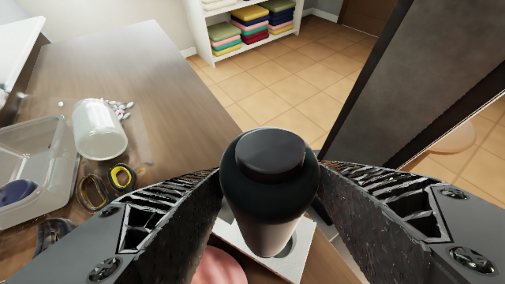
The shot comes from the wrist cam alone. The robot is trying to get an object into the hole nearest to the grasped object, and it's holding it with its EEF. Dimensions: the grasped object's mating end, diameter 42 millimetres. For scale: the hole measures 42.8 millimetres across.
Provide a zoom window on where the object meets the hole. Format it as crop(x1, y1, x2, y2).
crop(180, 110, 350, 280)
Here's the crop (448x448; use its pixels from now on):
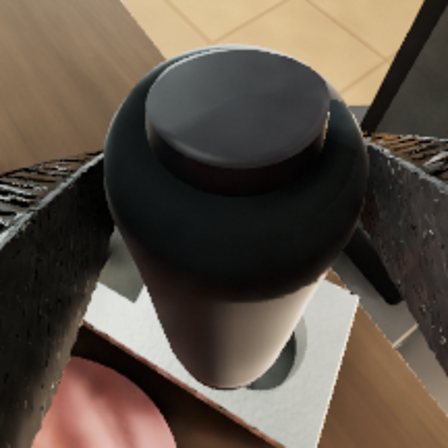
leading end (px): (223, 332)
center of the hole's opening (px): (255, 329)
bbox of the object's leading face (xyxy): [174, 281, 273, 391]
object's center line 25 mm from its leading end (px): (224, 310)
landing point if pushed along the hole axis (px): (221, 342)
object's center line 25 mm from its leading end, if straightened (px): (225, 320)
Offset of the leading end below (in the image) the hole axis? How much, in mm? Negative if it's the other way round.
5
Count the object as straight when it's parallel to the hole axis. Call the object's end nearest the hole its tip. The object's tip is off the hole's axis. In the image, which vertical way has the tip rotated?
Down
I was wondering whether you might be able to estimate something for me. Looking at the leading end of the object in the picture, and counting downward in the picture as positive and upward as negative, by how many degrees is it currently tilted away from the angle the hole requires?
+7°
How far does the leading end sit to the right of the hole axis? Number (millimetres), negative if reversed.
-14
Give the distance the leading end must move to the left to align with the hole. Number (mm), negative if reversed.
-14
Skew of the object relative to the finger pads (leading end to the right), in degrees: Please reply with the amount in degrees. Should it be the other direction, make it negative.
-4
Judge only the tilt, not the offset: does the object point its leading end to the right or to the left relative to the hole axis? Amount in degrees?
1 degree right
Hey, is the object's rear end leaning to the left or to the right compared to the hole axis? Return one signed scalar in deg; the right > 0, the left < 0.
-1
